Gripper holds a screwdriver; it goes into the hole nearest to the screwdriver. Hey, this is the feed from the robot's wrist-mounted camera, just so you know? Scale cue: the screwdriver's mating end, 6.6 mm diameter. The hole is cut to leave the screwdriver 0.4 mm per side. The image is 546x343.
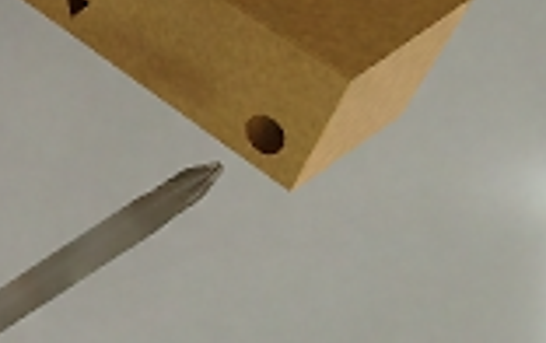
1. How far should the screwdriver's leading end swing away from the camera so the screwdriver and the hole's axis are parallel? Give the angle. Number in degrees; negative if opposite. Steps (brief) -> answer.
If it were straight, the screwdriver would be seen about 53° from end-on
It's seen about 68° from end-on
Its tail end leans 68 - 53 = 15° away from the camera, so its leading end points towards the camera
So: +15

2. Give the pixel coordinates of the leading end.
[220, 166]

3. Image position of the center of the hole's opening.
[264, 134]

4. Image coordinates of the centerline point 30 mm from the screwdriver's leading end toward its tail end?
[59, 272]

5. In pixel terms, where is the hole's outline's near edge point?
[279, 124]

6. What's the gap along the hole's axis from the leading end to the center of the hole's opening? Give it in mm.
10.0 mm

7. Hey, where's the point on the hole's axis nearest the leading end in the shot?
[218, 166]

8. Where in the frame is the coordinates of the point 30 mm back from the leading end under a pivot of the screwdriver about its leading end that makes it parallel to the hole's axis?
[78, 263]

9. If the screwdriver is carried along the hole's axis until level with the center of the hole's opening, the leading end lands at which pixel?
[267, 133]
